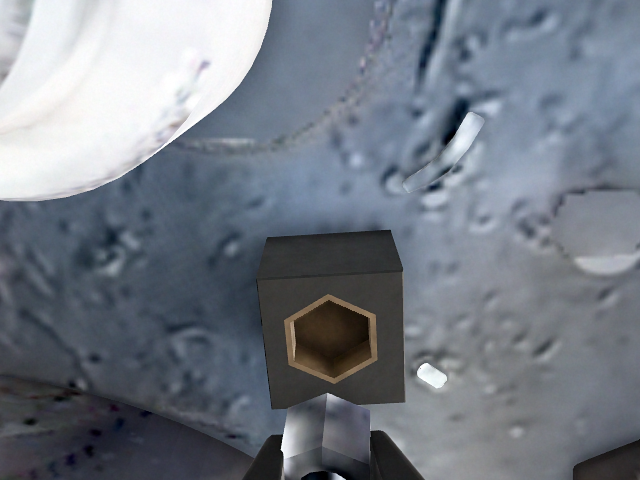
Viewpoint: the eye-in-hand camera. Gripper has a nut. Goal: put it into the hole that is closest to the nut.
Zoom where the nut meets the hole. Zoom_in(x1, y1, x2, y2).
zoom_in(210, 210, 480, 480)
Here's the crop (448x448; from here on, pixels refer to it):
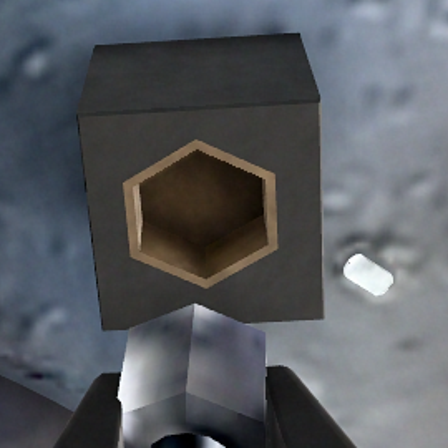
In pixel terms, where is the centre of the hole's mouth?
(201, 216)
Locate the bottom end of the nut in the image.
(199, 356)
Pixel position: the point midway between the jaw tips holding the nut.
(194, 413)
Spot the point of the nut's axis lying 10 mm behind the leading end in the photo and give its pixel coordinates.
(191, 437)
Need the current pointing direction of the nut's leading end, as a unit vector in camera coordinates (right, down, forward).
[0.09, -0.55, 0.83]
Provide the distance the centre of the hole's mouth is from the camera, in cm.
11.8 cm
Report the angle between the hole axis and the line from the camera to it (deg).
31
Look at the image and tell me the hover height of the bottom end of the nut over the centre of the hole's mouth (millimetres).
16.3
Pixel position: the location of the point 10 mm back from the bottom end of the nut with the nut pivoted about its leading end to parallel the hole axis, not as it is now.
(199, 422)
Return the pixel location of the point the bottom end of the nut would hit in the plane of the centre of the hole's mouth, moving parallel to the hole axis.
(197, 271)
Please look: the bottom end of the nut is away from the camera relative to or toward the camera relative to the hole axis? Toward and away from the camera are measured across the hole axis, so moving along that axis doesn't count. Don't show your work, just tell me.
Away
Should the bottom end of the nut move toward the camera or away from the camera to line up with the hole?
Toward
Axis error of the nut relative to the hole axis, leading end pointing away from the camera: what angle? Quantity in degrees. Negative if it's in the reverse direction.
-13
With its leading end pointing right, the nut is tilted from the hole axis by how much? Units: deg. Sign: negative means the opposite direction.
5
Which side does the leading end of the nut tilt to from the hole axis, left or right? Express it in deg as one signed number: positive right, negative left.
5
